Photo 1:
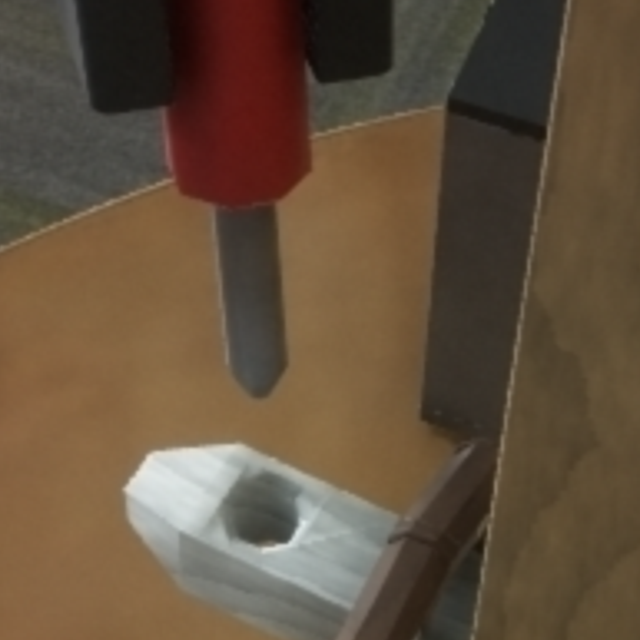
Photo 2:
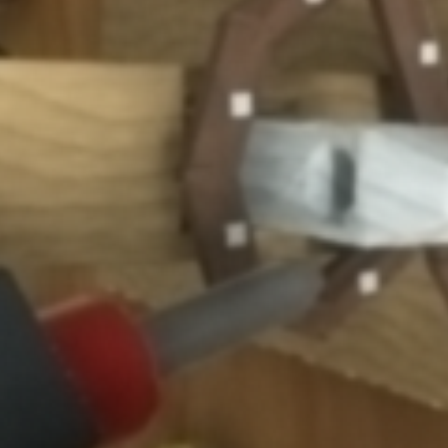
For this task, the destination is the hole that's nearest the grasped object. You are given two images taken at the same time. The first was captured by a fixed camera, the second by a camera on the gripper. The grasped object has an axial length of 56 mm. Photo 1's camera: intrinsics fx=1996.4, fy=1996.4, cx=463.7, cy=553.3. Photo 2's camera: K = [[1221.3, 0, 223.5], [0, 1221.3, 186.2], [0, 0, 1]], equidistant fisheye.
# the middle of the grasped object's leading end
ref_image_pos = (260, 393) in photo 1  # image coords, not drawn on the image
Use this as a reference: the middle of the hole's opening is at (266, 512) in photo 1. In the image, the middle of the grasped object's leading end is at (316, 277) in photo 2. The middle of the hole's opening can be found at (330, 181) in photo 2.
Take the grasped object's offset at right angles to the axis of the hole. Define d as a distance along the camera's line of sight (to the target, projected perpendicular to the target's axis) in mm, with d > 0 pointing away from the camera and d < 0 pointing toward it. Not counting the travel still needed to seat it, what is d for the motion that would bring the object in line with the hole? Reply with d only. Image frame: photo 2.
4.7
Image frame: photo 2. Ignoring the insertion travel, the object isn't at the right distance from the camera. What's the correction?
Move it farther from the camera.
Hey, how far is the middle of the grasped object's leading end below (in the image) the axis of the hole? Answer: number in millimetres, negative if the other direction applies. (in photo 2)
10.4
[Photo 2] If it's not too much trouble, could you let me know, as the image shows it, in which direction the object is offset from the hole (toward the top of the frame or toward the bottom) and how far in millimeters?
Toward the bottom of the frame, 10.4 mm
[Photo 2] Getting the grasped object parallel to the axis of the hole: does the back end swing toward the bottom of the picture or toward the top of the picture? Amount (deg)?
Up, 14.1°
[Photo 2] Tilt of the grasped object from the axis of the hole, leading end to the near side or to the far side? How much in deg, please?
Far side, 9.0°
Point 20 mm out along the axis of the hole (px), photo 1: (263, 402)
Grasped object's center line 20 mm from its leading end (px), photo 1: (246, 234)
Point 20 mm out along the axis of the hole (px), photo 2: (173, 184)
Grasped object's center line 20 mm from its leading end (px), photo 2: (173, 339)
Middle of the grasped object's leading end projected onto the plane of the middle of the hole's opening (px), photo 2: (359, 274)
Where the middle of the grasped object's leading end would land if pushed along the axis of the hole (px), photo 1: (261, 424)
